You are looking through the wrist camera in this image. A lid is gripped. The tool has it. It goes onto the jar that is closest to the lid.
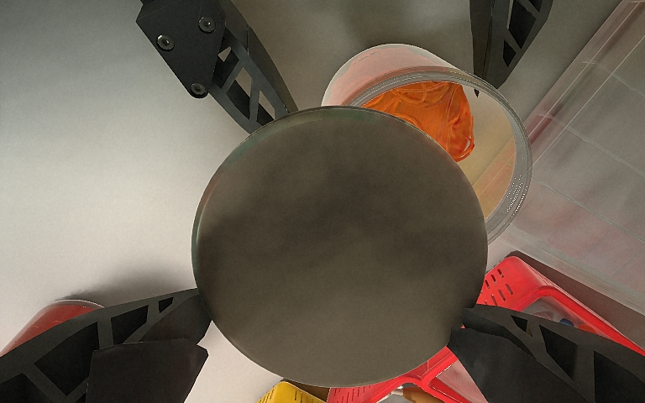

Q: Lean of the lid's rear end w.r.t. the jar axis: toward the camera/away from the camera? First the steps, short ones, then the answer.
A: If it were straight, the lid would be seen about 35° from end-on
It's seen about 21° from end-on
Its rear end leans 35 - 21 = 14° toward the camera, so its leading end points away from the camera
=> toward
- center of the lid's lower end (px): (337, 249)
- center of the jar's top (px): (422, 186)
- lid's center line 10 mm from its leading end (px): (337, 263)
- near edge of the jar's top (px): (402, 79)
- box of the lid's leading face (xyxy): [197, 105, 479, 371]
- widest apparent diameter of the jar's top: 222 px
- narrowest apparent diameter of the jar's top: 189 px
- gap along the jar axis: 38.2 mm
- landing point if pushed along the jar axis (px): (336, 192)
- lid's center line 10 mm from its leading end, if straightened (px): (338, 271)
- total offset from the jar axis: 32.7 mm
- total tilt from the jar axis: 14°
